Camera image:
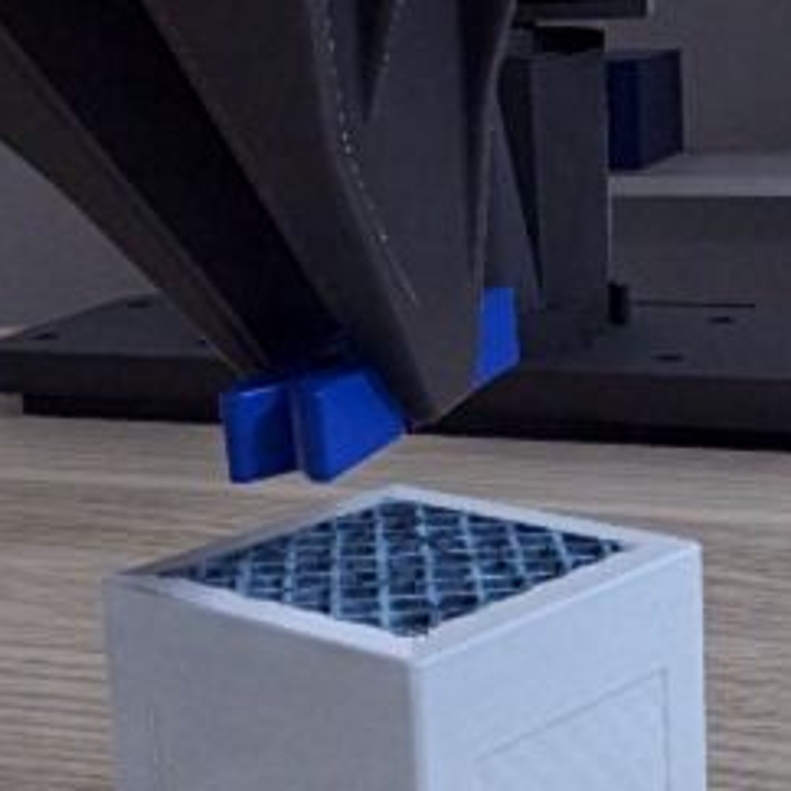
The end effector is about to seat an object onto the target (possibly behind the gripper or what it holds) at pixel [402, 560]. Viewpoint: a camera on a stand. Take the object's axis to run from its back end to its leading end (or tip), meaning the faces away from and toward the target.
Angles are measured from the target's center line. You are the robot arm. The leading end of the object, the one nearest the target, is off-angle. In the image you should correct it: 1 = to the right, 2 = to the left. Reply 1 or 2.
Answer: 2

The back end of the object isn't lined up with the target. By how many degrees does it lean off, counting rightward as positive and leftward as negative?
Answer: -3.4°

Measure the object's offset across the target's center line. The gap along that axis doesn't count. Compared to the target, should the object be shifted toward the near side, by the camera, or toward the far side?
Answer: Toward the near side, 6.3 mm.

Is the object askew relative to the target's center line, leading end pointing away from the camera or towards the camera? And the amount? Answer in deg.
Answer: away, 0.2°

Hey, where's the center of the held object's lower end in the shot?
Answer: (387, 419)

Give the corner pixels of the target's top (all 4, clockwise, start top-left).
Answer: (89, 579), (393, 483), (709, 542), (413, 665)

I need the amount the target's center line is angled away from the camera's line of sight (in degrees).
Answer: 73.3°

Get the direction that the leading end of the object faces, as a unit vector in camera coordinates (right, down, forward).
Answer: [0.10, 0.98, 0.19]

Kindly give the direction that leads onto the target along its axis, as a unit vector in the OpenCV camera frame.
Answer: [0.04, 0.98, 0.18]

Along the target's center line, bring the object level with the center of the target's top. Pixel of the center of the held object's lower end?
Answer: (393, 541)

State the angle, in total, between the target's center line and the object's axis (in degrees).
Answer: 3.4°
